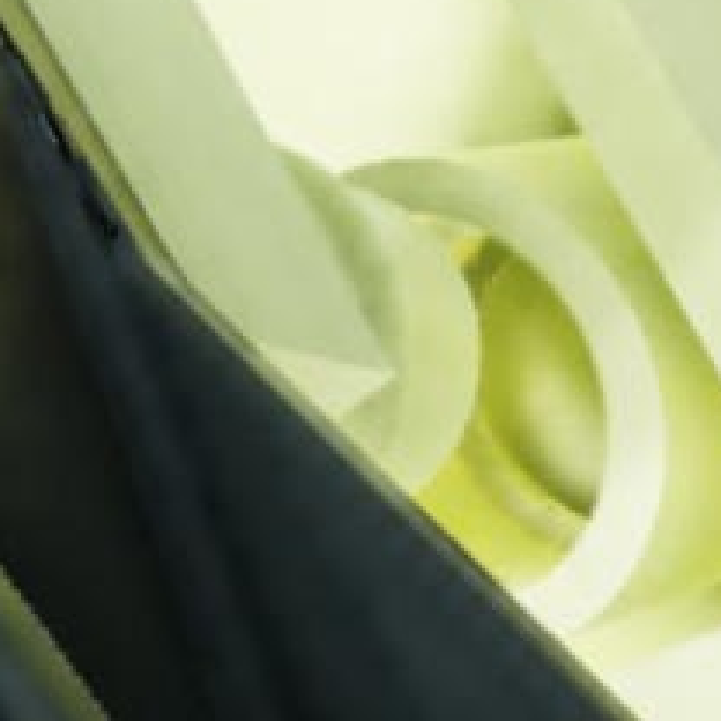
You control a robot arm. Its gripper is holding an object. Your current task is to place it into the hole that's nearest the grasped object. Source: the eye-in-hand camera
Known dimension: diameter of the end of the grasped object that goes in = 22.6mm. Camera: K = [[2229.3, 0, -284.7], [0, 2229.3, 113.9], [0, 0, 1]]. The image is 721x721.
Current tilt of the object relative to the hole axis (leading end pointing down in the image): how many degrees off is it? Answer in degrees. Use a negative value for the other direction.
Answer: 15
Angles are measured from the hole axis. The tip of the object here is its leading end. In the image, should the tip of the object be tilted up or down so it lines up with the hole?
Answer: up
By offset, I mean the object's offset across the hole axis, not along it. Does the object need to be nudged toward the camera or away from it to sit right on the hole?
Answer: Toward it
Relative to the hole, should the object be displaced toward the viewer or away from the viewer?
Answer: Toward the viewer
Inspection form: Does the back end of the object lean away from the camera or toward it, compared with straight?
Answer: The back end leans 6° toward the camera.
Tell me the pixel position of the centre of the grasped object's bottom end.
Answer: [340, 360]
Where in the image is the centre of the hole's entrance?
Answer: [425, 408]
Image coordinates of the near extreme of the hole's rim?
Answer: [599, 371]
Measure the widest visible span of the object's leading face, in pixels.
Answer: 330 px
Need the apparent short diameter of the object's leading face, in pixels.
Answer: 276 px
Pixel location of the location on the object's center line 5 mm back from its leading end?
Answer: [293, 349]
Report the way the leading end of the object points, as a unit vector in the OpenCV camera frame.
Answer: [0.76, 0.21, 0.62]
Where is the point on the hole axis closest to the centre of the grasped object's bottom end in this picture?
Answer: [374, 421]
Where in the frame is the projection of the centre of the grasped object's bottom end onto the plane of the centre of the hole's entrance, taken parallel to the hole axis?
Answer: [391, 349]
